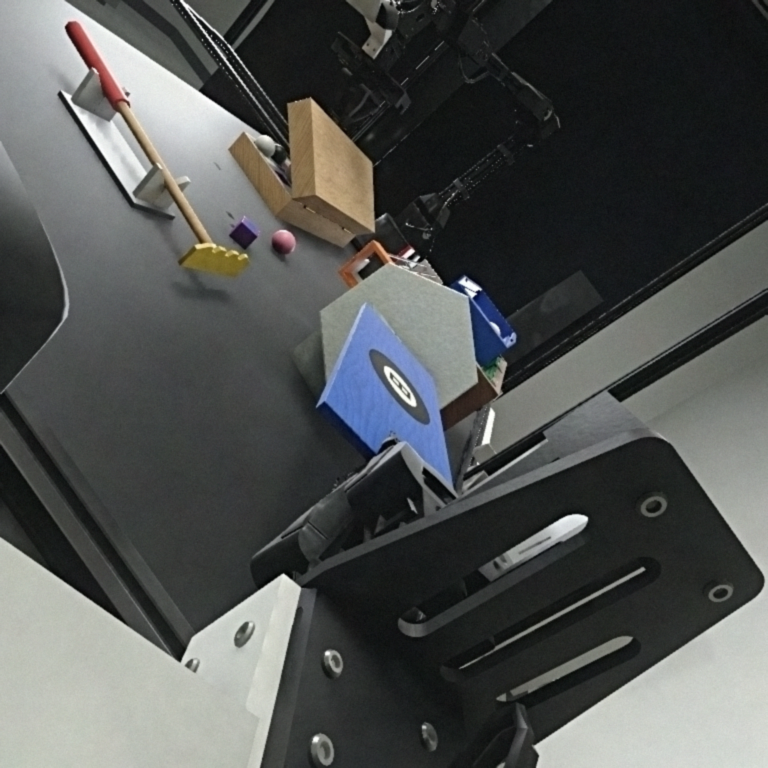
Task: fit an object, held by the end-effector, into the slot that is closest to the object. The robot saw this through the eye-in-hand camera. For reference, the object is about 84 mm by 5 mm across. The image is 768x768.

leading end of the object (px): (398, 343)
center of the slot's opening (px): (398, 346)
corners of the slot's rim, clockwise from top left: (362, 307), (371, 301), (433, 386), (424, 392)
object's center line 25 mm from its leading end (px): (398, 353)
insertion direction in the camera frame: [0.01, 0.06, 1.00]
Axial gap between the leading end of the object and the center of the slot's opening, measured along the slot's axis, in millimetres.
Hard to tell from nearly end-on: probably 0 to 37 mm. A side view would settle it.
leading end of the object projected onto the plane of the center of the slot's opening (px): (398, 346)
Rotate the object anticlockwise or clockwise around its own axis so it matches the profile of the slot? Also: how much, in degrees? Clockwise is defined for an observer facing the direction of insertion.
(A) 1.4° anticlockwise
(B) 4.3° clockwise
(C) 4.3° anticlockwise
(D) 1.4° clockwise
B
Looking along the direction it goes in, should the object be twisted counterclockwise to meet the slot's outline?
No.
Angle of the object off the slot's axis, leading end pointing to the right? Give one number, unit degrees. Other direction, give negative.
1.7
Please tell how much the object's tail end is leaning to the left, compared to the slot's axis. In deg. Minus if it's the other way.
1.7
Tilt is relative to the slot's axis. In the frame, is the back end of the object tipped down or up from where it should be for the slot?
down
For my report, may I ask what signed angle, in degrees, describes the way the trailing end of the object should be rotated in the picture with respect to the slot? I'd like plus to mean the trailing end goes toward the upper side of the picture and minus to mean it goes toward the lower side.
+24.5°
